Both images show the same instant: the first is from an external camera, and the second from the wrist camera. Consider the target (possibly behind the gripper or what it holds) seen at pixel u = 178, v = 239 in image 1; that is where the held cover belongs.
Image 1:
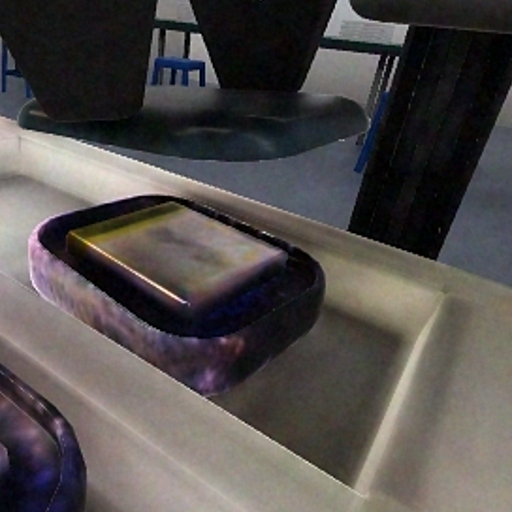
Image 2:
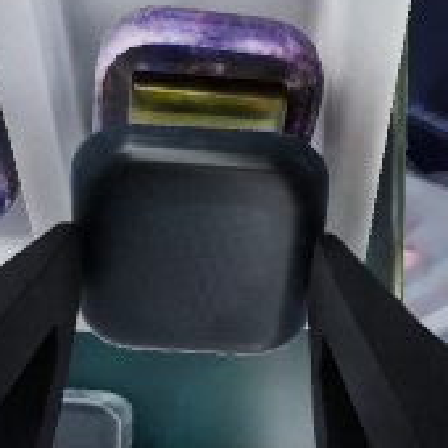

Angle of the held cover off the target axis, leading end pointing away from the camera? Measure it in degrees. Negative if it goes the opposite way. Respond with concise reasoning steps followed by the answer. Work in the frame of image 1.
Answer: If it were straight, the held cover would be seen about 78° from end-on
It's seen about 82° from end-on
Its rear end leans 82 - 78 = 4° further from the camera, so its leading end points nearer to the camera
Final answer: -4
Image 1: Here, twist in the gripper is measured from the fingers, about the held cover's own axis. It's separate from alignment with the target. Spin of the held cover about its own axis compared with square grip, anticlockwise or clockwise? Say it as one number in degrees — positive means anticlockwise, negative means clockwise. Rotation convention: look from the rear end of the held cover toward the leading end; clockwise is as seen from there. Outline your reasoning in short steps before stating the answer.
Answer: Across its leading end, its midline runs from [91, 112] to [337, 142]
Square in the fingers, that would run from [90, 112] to [338, 142]
So it's rolled about 1° clockwise
Final answer: -1
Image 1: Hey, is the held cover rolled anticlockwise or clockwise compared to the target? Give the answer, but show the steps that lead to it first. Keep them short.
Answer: Across its leading end, its midline runs from [91, 112] to [337, 142]
Matched to the target, that would run from [96, 111] to [333, 143]
So it's rolled about 3° anticlockwise
Final answer: anticlockwise
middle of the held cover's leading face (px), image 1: [189, 124]
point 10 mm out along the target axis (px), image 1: [183, 183]
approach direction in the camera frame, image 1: [-0.09, 0.87, 0.49]
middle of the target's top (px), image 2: [202, 154]
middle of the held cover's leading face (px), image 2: [197, 245]
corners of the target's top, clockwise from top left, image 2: [128, 84], [290, 98], [267, 215], [125, 203]
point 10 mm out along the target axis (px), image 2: [199, 198]
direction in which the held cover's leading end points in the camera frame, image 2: [0.01, -0.50, 0.87]
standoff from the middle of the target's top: 19.4 mm
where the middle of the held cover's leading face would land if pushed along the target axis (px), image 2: [203, 154]
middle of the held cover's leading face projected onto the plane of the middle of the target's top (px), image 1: [179, 239]
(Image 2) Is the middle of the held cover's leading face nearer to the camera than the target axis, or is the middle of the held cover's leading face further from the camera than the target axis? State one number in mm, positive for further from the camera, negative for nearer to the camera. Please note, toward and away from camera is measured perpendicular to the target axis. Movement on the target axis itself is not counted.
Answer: 0.1
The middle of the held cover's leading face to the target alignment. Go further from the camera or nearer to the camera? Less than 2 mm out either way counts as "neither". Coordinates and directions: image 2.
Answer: neither
